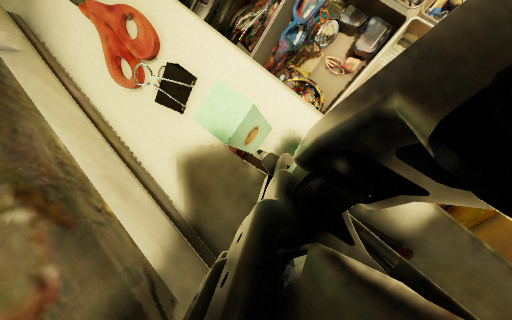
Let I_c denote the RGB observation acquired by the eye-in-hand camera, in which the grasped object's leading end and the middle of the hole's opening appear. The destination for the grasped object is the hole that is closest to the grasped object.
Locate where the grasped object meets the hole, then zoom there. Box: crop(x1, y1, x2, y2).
crop(210, 100, 310, 200)
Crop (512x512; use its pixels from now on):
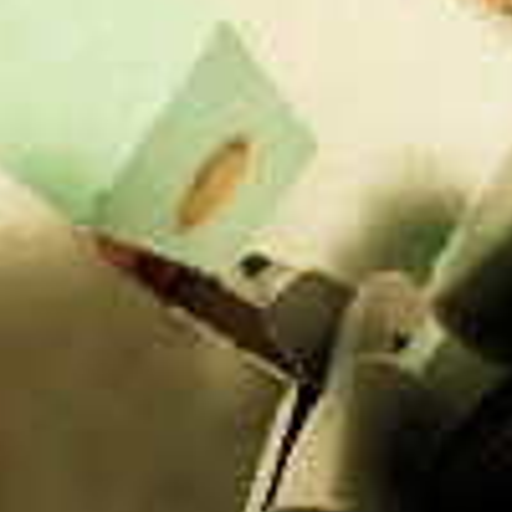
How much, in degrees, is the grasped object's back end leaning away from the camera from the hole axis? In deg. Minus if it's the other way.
-10
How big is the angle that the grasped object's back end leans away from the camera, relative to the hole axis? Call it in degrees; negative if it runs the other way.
-10
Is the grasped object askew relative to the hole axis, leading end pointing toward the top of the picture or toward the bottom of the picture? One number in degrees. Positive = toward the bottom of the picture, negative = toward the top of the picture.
-4
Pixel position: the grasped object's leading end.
[246, 259]
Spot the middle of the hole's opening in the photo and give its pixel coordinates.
[213, 183]
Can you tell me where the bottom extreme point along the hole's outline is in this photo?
[184, 225]
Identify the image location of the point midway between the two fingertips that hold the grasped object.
[409, 383]
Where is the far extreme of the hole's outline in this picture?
[226, 193]
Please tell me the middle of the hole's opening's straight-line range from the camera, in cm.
12.5 cm
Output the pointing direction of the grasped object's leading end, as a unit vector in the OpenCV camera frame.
[-0.68, -0.61, 0.40]
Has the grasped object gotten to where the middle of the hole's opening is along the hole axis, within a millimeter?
no
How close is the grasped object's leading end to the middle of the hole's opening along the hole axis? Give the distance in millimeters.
10.9 mm
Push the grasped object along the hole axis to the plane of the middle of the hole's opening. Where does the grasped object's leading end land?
[179, 210]
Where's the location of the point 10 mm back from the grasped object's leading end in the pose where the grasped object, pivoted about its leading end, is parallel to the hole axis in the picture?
[311, 306]
